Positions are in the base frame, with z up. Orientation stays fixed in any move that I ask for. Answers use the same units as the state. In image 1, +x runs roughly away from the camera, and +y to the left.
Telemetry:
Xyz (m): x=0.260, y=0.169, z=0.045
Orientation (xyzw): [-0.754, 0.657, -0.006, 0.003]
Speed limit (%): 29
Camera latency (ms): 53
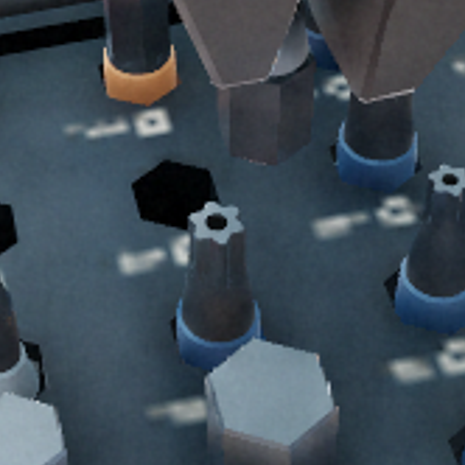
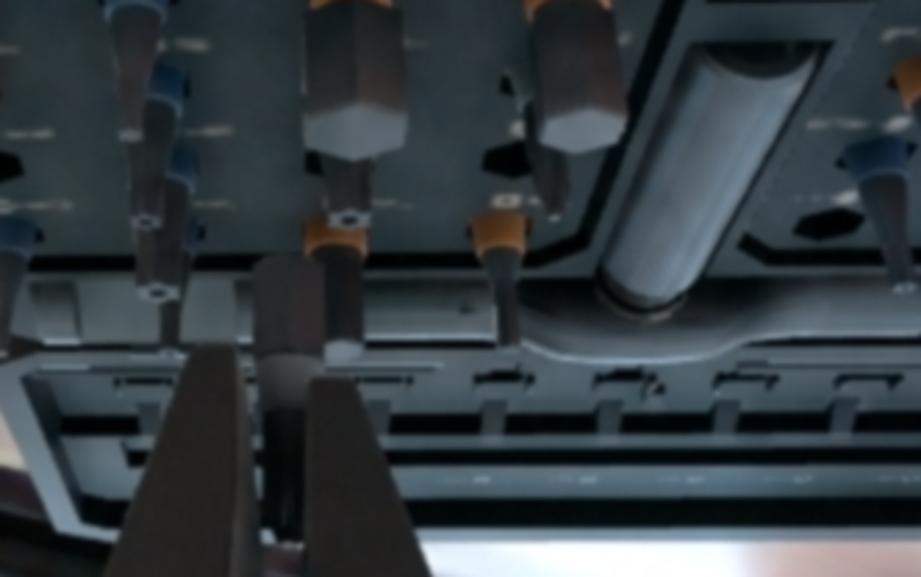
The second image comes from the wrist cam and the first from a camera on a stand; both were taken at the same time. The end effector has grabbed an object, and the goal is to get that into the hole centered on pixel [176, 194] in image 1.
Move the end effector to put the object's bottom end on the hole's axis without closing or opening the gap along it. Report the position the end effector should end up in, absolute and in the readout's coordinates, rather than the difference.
x=0.268, y=0.175, z=0.045
